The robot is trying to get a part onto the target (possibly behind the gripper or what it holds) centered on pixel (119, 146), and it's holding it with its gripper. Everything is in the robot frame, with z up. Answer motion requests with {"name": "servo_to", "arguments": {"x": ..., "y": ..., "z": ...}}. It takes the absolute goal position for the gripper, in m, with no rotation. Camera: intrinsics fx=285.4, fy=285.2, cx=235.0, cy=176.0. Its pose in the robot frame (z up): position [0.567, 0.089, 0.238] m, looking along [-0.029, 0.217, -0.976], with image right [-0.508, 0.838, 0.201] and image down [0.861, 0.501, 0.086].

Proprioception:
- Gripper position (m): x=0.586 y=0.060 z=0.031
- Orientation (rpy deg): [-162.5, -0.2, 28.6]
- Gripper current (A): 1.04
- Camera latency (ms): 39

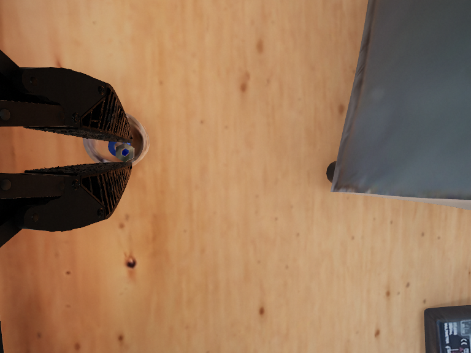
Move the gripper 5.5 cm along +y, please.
{"name": "servo_to", "arguments": {"x": 0.586, "y": 0.115, "z": 0.031}}

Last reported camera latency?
39 ms

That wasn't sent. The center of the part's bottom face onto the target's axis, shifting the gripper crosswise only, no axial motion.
{"name": "servo_to", "arguments": {"x": 0.587, "y": 0.050, "z": 0.031}}
